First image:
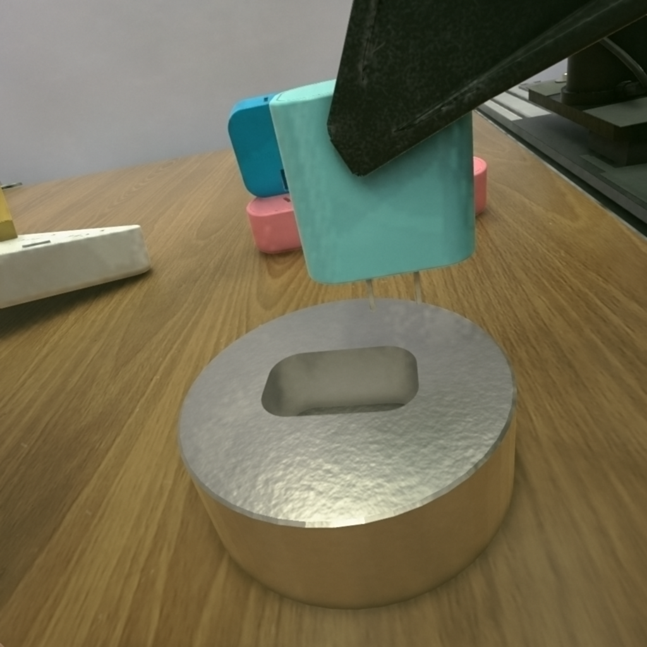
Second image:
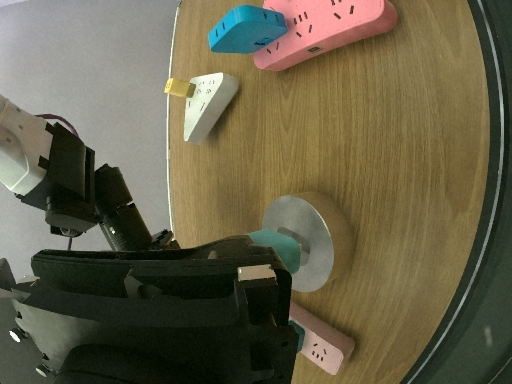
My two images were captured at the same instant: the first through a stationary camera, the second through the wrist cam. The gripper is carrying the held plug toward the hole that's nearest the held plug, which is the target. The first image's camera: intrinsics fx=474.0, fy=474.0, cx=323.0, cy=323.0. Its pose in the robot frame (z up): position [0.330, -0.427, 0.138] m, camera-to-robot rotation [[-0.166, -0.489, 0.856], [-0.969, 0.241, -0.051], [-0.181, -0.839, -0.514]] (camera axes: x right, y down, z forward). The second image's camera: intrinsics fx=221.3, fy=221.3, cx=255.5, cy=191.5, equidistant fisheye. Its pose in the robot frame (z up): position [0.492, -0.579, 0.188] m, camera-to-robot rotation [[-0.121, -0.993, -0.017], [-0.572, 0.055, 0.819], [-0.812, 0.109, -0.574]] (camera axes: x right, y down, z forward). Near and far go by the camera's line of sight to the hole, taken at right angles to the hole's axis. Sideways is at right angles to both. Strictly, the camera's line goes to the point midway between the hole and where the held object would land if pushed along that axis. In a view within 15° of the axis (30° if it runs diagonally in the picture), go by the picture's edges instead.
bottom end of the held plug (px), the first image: x=395, y=304
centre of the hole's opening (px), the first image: x=339, y=378
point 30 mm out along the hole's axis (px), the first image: x=319, y=285
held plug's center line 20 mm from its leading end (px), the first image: x=386, y=239
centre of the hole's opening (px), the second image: x=291, y=245
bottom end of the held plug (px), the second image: x=295, y=244
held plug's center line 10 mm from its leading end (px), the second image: x=286, y=248
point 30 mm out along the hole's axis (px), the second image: x=265, y=255
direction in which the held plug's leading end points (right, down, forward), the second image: [0.82, -0.11, 0.56]
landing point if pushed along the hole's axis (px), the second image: x=307, y=240
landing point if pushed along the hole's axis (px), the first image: x=400, y=346
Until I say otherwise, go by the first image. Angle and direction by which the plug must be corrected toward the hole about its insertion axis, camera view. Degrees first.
6° clockwise
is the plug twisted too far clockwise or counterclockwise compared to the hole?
counterclockwise
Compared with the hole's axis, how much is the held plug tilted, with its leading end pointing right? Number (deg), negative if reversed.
1
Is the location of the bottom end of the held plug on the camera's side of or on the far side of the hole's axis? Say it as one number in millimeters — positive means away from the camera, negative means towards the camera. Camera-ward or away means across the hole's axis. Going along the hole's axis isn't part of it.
11.0
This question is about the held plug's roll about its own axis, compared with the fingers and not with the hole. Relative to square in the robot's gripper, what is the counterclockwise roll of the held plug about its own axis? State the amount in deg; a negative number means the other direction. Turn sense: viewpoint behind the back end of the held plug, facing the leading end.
1
